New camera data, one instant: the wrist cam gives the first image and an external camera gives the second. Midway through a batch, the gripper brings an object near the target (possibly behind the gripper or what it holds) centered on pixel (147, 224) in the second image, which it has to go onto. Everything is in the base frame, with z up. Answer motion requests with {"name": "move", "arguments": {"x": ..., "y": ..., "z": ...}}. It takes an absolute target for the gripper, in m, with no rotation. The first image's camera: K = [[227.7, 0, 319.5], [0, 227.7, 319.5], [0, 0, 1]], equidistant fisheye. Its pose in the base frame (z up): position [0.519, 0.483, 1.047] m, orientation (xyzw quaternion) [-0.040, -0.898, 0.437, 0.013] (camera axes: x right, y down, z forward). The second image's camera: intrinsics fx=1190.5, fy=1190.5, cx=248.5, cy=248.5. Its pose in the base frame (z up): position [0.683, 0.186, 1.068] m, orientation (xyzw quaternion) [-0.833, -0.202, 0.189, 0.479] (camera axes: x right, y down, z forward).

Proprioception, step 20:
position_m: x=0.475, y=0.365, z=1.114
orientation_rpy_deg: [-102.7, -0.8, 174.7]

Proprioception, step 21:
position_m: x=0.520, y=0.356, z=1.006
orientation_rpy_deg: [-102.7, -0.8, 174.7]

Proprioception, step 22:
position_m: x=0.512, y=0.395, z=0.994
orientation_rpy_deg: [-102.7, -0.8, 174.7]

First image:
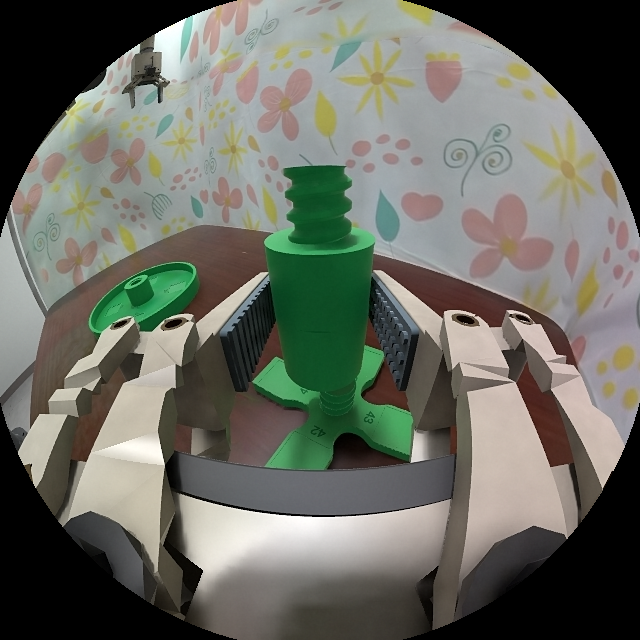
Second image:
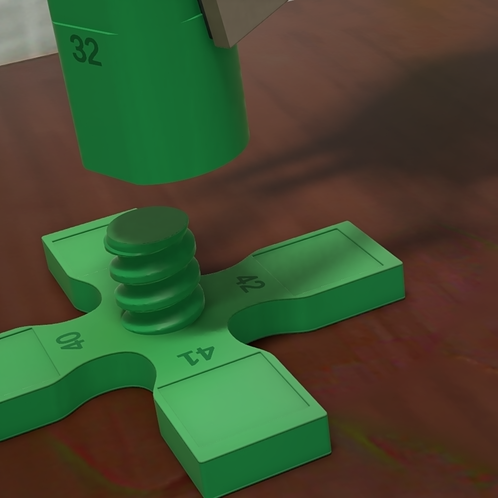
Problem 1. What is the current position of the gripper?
x=0.512, y=0.395, z=0.994
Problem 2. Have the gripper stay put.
{"name": "move", "arguments": {"x": 0.512, "y": 0.395, "z": 0.994}}
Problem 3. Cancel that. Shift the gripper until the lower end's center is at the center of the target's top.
{"name": "move", "arguments": {"x": 0.503, "y": 0.393, "z": 0.971}}
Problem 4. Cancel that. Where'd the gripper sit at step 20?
x=0.475, y=0.365, z=1.114
